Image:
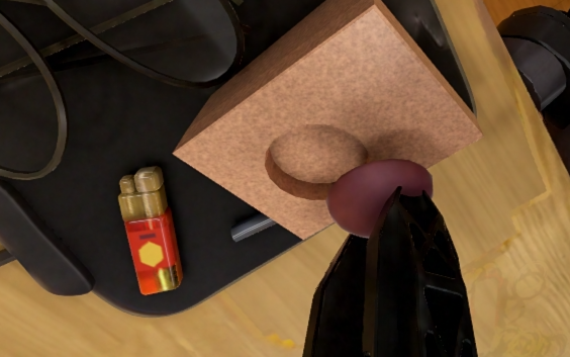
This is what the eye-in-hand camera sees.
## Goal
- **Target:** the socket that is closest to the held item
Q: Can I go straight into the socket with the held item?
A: Not yet. Tilt the held item's rear end 9° to the left and 12° nearer to the camera, pivoting on its leading end. Move the held item 25 mm to the left and 10 mm further from the camera. Then push it straight in.
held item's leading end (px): [379, 186]
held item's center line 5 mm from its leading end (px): [382, 199]
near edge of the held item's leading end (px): [386, 157]
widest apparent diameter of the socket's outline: 105 px
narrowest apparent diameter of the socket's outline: 75 px
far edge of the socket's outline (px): [318, 200]
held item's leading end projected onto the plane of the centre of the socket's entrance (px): [377, 148]
